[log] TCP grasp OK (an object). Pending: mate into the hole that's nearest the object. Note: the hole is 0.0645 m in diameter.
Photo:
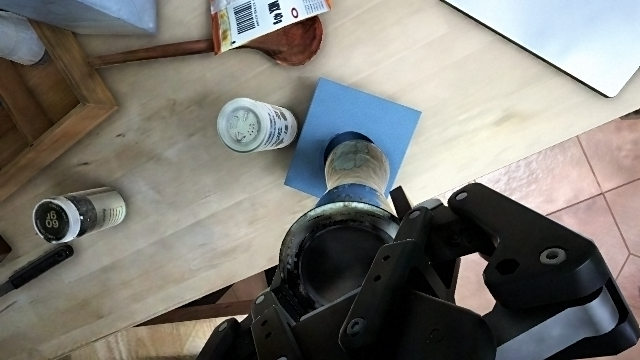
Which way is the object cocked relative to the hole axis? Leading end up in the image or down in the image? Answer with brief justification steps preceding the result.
Leading end at (357, 171)
50 mm back along its center line: (356, 184)
If it were straight, that would be at (353, 177)
The difference has a component of 7.3 px down in the image
At about 1.17 px/mm, that's 7.3 / 1.17 = 6.2 mm
Its back end leans asin(6.2 / 50) = 7° that way, so its leading end points up in the image
Answer: up

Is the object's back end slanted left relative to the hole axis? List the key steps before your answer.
Leading end at (357, 171)
50 mm back along its center line: (356, 184)
If it were straight, that would be at (353, 177)
The difference has a component of 3.2 px right
At about 1.19 px/mm, that's 3.2 / 1.19 = 2.7 mm
Its back end leans asin(2.7 / 50) = 3° that way, so its leading end points left
Answer: no

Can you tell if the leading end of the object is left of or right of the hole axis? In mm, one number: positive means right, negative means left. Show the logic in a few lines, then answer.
Leading end at (357, 171), hole at (349, 162)
Gap along the axis ≈ 17.9 mm
Pushed straight in, it lands at (358, 169)
Its miss has a component of 9.2 px right
Scale that way ≈ 0.96 px/mm
Offset = 9.2 / 0.96 = 9.6 mm
Answer: 9.6

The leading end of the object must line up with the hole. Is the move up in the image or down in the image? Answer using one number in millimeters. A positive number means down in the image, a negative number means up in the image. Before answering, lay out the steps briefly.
Leading end at (357, 171), hole at (349, 162)
Gap along the axis ≈ 17.9 mm
Pushed straight in, it lands at (358, 169)
Its miss has a component of 6.9 px down in the image
Scale that way ≈ 0.96 px/mm
Offset = 6.9 / 0.96 = 7.2 mm
Answer: -7.2

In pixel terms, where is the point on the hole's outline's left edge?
(318, 161)

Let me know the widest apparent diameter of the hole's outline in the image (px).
62 px

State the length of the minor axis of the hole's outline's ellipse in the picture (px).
60 px

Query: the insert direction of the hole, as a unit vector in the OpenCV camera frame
[0.17, -0.14, 0.98]
